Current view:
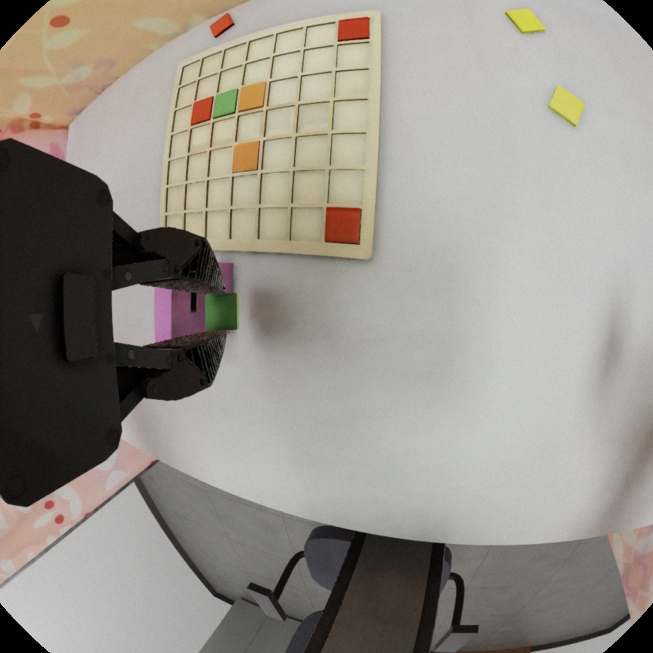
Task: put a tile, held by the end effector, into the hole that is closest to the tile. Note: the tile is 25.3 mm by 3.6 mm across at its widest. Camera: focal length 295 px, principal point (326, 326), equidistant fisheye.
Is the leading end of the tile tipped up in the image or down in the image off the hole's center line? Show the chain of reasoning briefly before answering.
Leading end at (206, 312)
20 mm back along its center line: (231, 311)
If it were straight, that would be at (228, 316)
The difference has a component of 5.0 px up in the image
At about 1.46 px/mm, that's 5.0 / 1.46 = 3.4 mm
Its back end leans asin(3.4 / 20) = 10° that way, so its leading end points down in the image
So: down

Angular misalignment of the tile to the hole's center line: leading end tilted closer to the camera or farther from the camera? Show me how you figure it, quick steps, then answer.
If it were straight, the tile would be seen about 49° from end-on
It's seen about 60° from end-on
Its back end leans 60 - 49 = 11° farther from the camera, so its leading end points closer to the camera
So: closer

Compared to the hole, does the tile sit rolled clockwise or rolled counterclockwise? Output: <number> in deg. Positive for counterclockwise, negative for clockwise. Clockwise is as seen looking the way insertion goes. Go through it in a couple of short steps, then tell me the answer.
Across its leading end, its midline runs from (206, 294) to (206, 330)
Matched to the hole, that would run from (205, 294) to (208, 329)
So it's rolled about 8° clockwise
So: -8

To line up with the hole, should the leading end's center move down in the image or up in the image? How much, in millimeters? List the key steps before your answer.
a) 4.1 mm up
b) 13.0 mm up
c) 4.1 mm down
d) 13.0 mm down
Leading end at (206, 312), hole at (193, 292)
Gap along the axis ≈ 17.3 mm
Pushed straight in, it lands at (189, 309)
Its miss has a component of 17.3 px down in the image
Scale that way ≈ 1.33 px/mm
Offset = 17.3 / 1.33 = 13.0 mm
So: b

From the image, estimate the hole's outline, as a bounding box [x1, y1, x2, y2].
[190, 274, 197, 311]

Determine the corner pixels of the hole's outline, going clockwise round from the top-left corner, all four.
(192, 274), (197, 274), (195, 310), (190, 311)

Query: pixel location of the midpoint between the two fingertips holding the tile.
(220, 311)

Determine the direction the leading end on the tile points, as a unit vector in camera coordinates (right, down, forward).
[-0.99, 0.02, 0.12]

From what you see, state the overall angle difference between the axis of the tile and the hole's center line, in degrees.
14°
